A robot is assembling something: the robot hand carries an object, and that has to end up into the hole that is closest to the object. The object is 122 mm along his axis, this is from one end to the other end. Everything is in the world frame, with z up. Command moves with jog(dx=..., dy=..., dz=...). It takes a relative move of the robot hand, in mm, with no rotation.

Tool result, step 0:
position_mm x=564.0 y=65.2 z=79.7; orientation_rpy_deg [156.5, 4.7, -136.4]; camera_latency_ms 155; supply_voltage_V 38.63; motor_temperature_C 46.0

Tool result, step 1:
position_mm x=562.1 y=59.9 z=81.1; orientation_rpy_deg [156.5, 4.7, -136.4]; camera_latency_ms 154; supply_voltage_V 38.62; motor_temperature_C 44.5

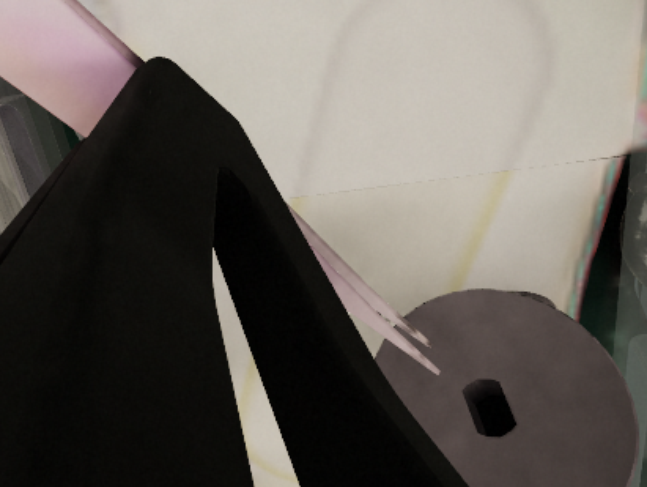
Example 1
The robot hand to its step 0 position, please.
jog(dx=1.9, dy=5.3, dz=-1.4)
